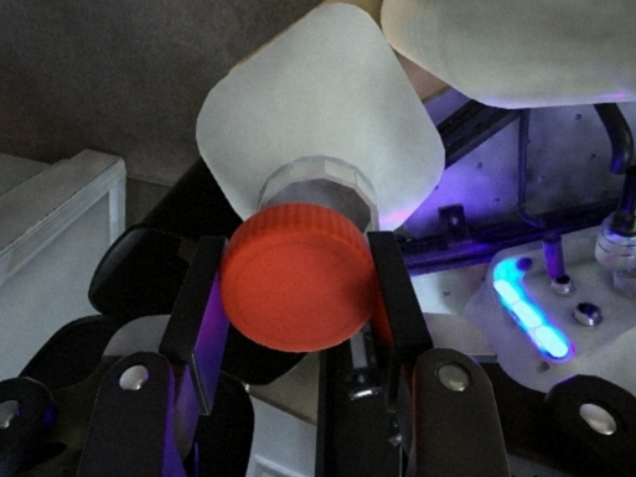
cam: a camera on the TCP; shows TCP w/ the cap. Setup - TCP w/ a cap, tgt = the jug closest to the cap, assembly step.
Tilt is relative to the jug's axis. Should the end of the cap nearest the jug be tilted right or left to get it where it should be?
right
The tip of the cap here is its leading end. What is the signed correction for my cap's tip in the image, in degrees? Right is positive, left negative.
3°
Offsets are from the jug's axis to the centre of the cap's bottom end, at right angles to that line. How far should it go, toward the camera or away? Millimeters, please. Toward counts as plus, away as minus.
+9.2 mm
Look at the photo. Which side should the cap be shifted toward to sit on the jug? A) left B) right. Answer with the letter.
B
